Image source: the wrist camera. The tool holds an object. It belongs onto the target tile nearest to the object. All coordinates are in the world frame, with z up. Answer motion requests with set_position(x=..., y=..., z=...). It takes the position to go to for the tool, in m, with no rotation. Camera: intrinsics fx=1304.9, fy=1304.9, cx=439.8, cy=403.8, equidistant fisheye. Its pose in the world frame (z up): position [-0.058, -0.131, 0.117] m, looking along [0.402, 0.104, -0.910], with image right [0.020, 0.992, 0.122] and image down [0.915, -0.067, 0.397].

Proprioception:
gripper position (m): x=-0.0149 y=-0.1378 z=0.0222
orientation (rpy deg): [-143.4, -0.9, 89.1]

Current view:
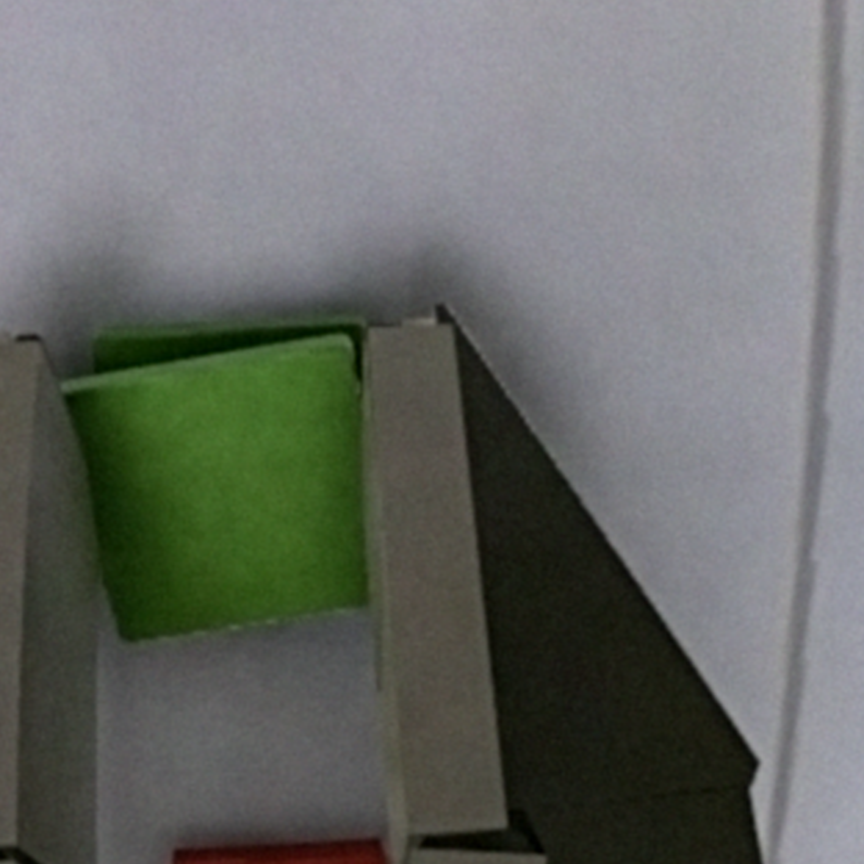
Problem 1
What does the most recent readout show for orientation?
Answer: [-143.4, -0.9, 89.1]

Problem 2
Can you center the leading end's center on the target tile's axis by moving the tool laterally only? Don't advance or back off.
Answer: set_position(x=-0.0128, y=-0.1375, z=0.0222)

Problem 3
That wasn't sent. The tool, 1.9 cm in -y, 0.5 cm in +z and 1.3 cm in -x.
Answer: set_position(x=-0.0279, y=-0.1568, z=0.0272)
